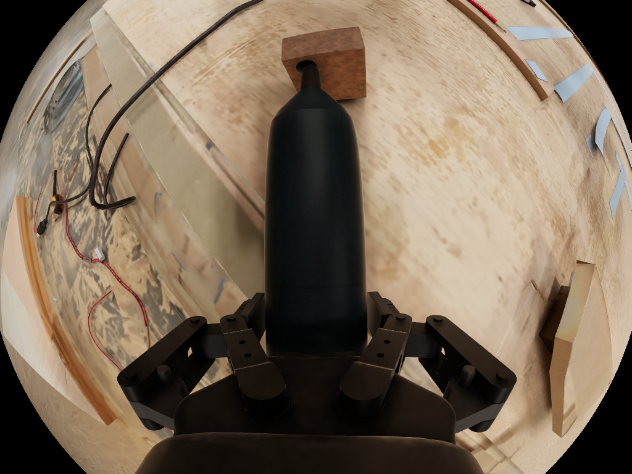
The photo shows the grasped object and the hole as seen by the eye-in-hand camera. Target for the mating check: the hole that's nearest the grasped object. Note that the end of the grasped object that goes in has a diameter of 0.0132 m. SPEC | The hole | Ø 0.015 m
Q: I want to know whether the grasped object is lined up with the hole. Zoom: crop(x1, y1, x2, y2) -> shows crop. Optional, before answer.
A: crop(260, 20, 360, 120)
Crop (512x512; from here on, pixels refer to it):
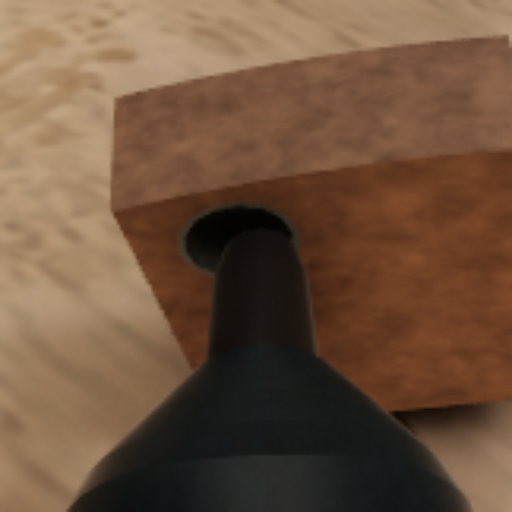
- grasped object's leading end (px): (260, 253)
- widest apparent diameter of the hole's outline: 108 px
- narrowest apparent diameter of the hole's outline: 69 px
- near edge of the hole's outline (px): (236, 206)
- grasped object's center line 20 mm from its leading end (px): (261, 350)
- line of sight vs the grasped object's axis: 42°
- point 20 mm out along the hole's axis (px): (243, 345)
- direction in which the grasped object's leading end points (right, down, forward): [-0.02, -0.99, 0.11]
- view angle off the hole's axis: 45°
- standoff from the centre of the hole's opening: 2 mm
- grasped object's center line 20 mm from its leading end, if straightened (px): (266, 358)
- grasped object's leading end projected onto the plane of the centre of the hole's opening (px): (259, 243)

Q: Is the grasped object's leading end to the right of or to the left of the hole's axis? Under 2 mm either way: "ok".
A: right

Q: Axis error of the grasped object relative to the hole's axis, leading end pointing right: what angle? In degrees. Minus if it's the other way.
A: 1

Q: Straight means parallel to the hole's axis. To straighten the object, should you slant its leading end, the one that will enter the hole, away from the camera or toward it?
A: toward

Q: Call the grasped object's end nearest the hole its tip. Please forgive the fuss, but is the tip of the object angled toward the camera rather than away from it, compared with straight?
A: No
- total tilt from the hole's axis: 5°
